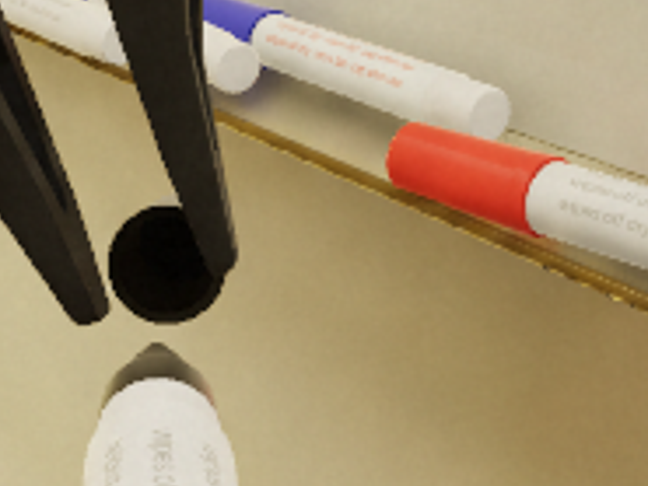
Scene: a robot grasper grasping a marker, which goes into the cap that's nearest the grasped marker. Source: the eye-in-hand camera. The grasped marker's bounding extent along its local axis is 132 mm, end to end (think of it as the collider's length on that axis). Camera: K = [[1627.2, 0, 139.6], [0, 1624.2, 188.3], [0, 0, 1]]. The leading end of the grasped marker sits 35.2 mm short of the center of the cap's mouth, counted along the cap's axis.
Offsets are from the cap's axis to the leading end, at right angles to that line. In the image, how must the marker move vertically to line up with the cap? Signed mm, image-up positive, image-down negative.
+6.9 mm
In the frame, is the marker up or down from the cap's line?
It's down from the line in the frame.
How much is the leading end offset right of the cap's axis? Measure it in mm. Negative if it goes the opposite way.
0.9
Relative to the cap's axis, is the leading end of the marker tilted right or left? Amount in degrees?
4° left
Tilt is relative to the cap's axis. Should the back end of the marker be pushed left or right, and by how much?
Left, 4°
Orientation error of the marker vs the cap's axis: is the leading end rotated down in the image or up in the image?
up
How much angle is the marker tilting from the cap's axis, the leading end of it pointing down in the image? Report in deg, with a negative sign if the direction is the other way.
-11
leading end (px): (156, 351)
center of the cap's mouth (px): (166, 265)
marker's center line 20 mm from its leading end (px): (158, 412)
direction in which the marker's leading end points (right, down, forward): [0.00, -0.26, 0.97]
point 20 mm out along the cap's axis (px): (157, 281)
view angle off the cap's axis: 7°
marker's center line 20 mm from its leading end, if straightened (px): (144, 380)
